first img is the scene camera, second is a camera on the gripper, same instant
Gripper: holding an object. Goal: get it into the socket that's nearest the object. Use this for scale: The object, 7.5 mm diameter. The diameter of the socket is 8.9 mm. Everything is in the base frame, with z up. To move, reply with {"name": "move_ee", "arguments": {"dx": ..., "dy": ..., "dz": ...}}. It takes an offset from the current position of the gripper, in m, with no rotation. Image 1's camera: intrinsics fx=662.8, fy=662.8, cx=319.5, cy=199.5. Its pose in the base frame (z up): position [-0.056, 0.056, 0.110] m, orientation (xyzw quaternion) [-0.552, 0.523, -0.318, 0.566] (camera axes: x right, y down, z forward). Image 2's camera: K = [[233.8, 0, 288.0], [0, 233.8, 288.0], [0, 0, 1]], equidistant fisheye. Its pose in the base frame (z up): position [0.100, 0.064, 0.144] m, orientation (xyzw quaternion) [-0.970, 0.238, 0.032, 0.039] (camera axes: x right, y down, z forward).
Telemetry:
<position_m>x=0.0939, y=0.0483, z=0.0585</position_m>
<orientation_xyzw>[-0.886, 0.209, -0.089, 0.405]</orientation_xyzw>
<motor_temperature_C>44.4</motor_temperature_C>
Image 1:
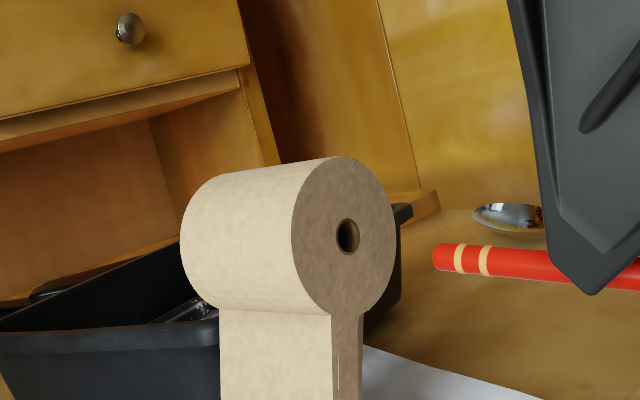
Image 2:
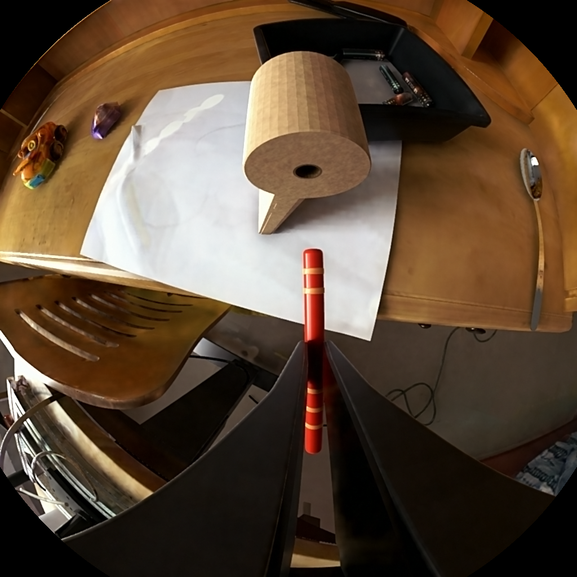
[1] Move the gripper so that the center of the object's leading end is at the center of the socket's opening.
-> {"name": "move_ee", "arguments": {"dx": 0.0118, "dy": 0.0254, "dz": 0.0065}}
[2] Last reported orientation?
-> [-0.886, 0.209, -0.089, 0.405]
